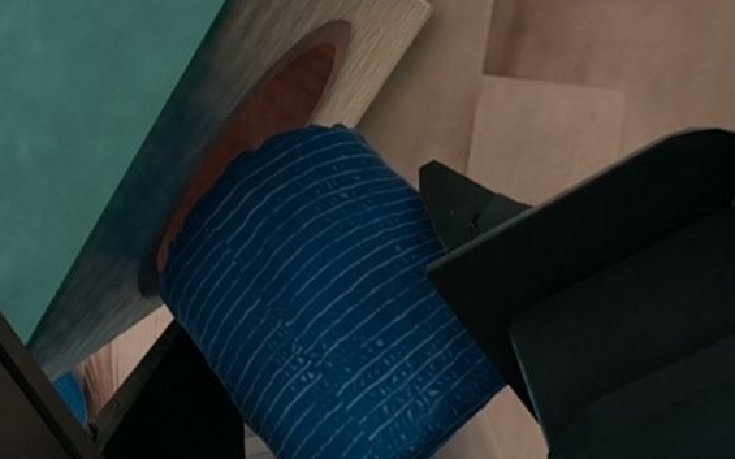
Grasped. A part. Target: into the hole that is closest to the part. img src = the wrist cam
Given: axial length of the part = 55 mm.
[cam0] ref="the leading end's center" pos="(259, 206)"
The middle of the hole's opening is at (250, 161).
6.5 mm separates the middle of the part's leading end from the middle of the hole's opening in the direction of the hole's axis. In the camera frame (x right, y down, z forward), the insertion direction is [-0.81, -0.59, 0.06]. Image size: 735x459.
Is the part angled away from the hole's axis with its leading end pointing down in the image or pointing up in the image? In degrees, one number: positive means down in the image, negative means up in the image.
-14

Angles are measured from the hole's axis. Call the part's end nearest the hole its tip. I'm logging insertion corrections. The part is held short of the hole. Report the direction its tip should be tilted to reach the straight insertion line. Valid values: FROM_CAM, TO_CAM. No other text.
TO_CAM

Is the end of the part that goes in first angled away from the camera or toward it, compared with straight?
away
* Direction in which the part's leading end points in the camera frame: [-0.61, -0.72, 0.32]
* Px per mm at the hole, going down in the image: 5.2
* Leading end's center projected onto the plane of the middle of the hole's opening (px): (232, 186)
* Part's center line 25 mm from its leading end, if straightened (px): (364, 283)
